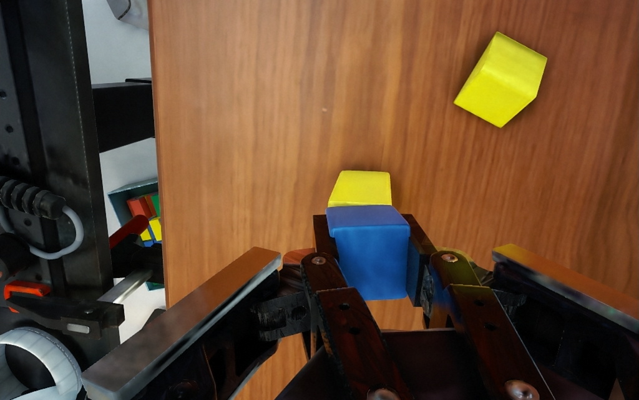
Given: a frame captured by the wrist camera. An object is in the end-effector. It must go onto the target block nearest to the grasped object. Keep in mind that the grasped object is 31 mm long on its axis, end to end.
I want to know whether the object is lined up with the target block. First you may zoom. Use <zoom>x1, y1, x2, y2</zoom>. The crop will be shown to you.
<zoom>330, 150, 450, 270</zoom>
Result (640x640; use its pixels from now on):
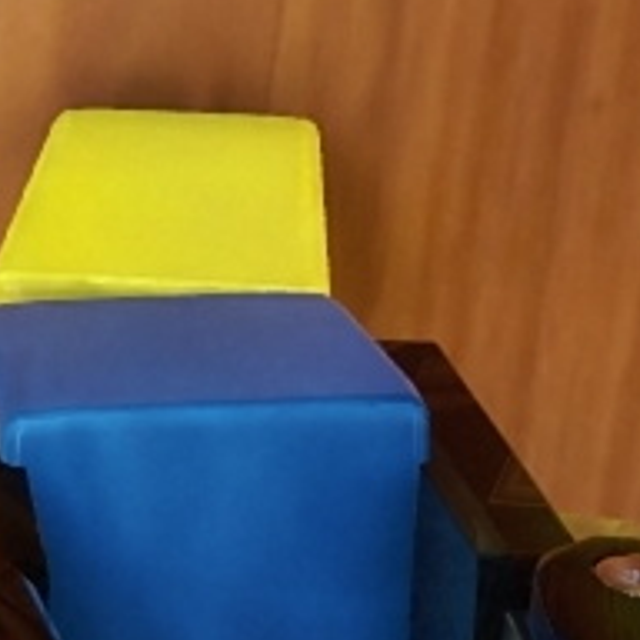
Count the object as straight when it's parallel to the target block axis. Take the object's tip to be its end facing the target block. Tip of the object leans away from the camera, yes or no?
Yes
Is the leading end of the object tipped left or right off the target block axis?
Left
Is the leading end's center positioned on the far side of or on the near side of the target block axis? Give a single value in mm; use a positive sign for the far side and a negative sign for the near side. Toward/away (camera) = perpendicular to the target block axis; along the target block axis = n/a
0
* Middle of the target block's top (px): (151,441)
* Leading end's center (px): (149,465)
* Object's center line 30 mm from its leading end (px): (212,609)
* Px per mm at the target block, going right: 11.7
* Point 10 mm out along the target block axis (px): (144,488)
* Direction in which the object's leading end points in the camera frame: [-0.05, -0.24, 0.97]
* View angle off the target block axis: 23 degrees
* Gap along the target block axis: 6 mm
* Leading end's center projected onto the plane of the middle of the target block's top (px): (153,437)
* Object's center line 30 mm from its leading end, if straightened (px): (123,635)
